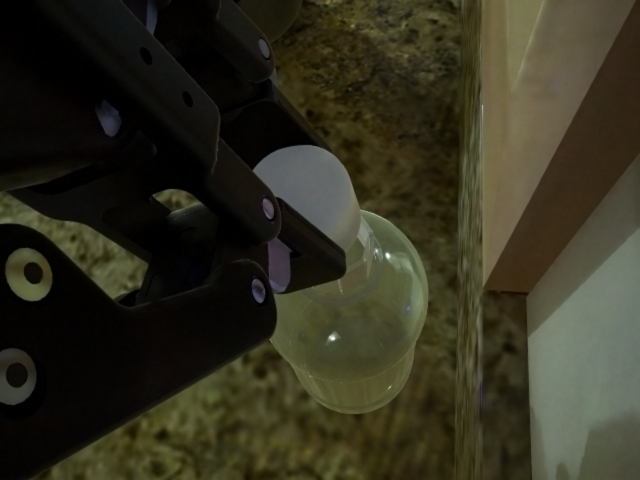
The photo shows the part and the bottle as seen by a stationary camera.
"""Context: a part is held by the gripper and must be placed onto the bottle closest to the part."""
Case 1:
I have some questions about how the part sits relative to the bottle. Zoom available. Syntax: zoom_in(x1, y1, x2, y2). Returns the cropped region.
zoom_in(220, 90, 430, 300)
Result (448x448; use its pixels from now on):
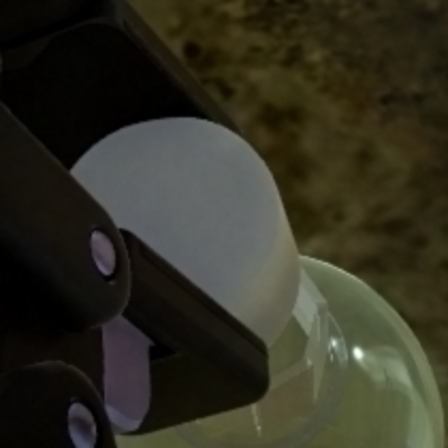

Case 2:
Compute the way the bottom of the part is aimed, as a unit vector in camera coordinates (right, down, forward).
[0.19, 0.39, 0.90]

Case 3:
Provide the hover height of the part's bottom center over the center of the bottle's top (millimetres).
4.0 mm

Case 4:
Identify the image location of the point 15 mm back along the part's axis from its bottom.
(166, 227)

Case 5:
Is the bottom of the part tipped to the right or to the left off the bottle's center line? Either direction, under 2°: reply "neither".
Right

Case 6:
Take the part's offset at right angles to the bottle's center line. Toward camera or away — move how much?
4.8 mm toward the camera.

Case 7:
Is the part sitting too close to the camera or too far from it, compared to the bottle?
Too far

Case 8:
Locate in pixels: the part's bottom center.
(192, 280)

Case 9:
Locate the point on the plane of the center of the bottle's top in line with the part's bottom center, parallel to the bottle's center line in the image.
(195, 293)

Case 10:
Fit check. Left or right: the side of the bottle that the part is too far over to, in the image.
Left

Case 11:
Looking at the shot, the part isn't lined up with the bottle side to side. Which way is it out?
Left

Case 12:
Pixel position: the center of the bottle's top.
(240, 318)

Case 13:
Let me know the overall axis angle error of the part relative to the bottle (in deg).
6°
